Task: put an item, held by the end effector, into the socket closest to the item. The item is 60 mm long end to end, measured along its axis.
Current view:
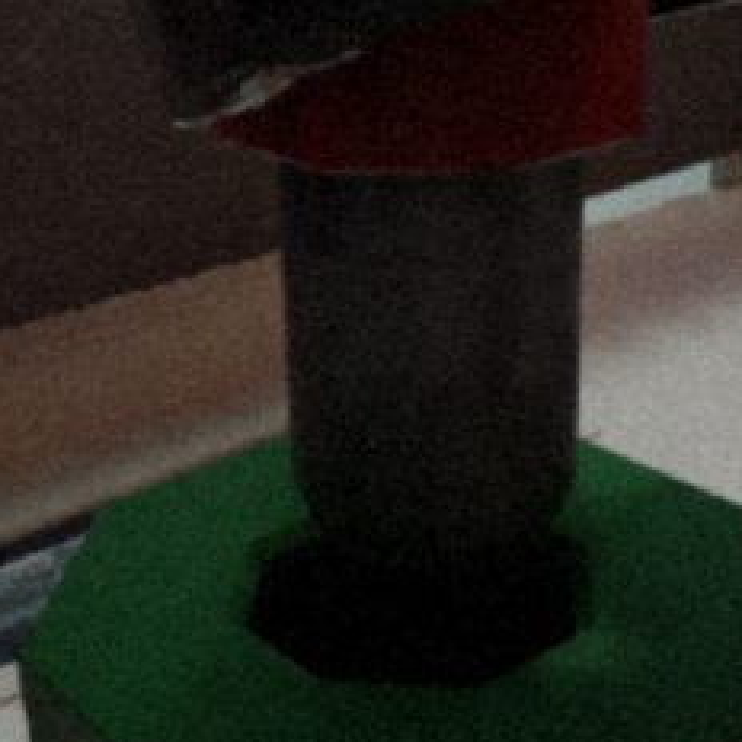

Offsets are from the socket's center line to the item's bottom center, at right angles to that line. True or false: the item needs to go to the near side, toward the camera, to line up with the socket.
True

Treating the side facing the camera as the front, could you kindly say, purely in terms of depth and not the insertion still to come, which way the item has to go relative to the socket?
Toward the front

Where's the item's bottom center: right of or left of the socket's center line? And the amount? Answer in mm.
Right, 2.3 mm

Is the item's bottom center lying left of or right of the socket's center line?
Right

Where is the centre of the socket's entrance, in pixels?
(408, 584)

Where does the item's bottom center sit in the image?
(433, 516)

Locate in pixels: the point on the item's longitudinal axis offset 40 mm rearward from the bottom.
(428, 73)

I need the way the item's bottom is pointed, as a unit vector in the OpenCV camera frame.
[0.05, 0.94, 0.35]

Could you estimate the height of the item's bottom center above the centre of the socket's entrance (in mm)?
2.2 mm

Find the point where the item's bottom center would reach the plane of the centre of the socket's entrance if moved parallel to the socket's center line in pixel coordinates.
(433, 538)
